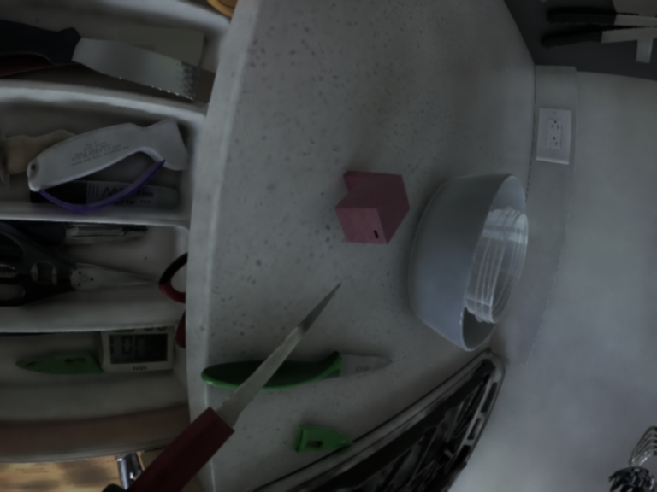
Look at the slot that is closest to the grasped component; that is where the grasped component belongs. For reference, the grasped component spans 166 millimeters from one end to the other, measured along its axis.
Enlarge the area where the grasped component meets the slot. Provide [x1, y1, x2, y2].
[280, 190, 430, 340]
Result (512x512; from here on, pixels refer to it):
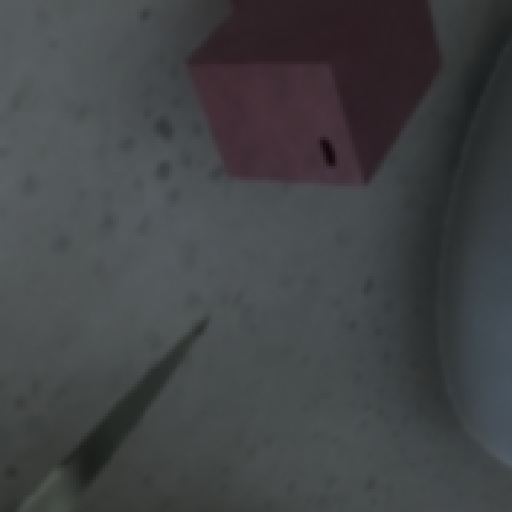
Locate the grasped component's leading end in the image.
(210, 314)
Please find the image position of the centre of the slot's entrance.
(328, 152)
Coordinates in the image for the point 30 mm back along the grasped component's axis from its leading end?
(74, 477)
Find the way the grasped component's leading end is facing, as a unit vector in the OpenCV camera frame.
[0.56, -0.59, 0.58]
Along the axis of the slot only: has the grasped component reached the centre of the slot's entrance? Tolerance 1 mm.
No
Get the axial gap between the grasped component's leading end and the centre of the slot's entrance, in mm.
33.3 mm
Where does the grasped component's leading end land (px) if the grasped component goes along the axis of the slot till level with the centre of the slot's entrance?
(315, 168)
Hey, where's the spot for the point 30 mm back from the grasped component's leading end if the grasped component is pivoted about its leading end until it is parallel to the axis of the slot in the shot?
(86, 482)
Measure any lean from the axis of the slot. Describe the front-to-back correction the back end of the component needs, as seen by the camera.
Leaning toward the camera
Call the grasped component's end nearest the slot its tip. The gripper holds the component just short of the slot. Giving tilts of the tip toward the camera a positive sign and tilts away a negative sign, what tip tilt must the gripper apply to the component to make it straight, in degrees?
-2°
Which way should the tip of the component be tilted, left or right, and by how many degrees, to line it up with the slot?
Left, 3 degrees
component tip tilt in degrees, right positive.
3
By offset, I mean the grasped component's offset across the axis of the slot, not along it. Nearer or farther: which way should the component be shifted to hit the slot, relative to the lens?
Nearer
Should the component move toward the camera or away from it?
toward
